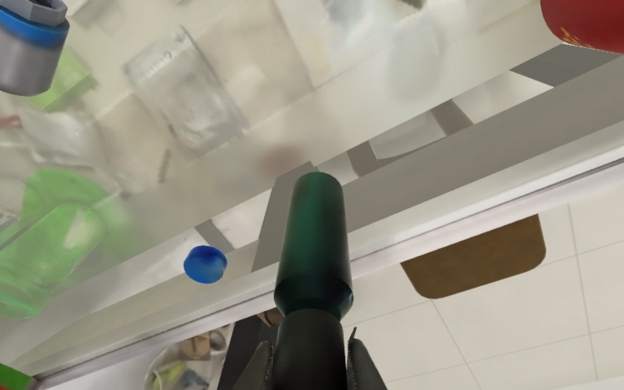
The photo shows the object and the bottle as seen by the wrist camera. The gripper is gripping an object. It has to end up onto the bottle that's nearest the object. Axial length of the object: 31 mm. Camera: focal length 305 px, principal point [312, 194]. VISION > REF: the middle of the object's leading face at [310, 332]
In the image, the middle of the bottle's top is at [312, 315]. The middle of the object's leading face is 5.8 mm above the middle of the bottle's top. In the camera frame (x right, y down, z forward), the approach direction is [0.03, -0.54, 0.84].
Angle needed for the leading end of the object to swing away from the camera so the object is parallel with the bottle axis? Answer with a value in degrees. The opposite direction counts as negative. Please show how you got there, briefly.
Leading end at [310, 332]
10 mm back along its center line: [309, 360]
If it were straight, that would be at [309, 363]
The difference has a component of 2.2 px closer to the camera
At about 1.85 px/mm, that's 2.2 / 1.85 = 1.2 mm
Its tail end leans asin(1.2 / 10) = 7° that way, so its leading end points farther from the camera
Answer: -7
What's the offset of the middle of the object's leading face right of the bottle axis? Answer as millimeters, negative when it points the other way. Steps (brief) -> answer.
Leading end at [310, 332], bottle at [312, 315]
Gap along the axis ≈ 5.8 mm
Pushed straight on, it lands at [311, 316]
Its miss has a component of 1.4 px left
Scale that way ≈ 2.95 px/mm
Offset = 1.4 / 2.95 = 0.5 mm
Answer: -0.5
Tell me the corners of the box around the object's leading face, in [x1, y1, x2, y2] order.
[278, 308, 343, 354]
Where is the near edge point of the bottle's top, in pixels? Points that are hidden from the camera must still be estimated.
[313, 295]
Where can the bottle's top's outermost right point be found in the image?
[343, 317]
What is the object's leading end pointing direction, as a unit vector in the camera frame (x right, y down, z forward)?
[0.03, -0.43, 0.90]
